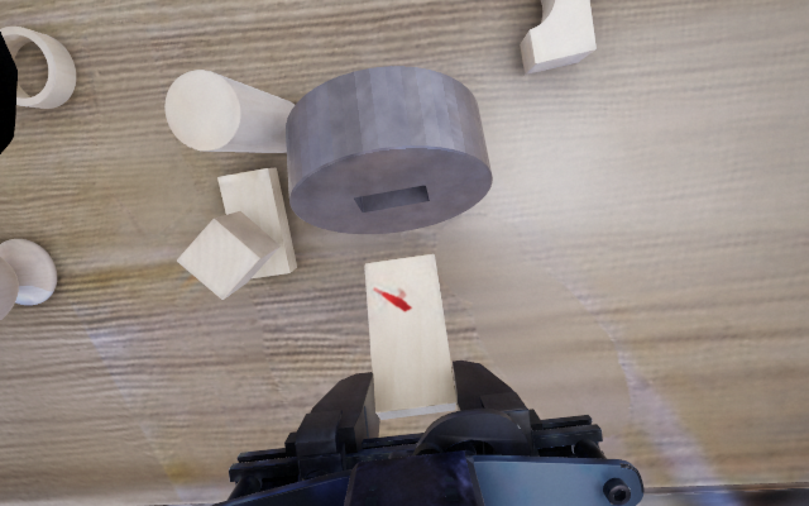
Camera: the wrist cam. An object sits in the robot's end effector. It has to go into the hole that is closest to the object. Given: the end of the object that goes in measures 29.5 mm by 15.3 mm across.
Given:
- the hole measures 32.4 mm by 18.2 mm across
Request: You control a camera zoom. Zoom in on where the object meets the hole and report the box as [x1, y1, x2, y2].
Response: [210, 146, 570, 506]
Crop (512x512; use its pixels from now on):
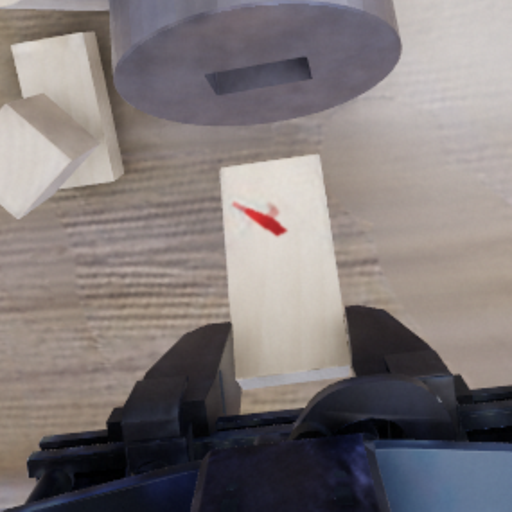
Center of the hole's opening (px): (259, 76)
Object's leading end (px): (271, 171)
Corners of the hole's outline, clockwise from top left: (203, 74), (306, 56), (312, 79), (217, 95)
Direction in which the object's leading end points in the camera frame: [-0.11, -0.87, 0.49]
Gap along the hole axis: 32.5 mm
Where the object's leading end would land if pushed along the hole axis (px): (258, 72)
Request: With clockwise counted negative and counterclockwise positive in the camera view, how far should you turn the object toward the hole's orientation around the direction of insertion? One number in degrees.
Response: +5.5°
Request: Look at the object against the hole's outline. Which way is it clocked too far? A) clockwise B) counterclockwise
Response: A
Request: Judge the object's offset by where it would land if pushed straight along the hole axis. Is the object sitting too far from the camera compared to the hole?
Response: No
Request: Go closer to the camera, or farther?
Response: Farther.
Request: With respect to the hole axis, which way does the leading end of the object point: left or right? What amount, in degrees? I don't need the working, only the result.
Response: Right, 0.3°
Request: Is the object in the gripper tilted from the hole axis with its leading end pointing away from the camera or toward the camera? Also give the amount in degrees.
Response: Away, 12.1°
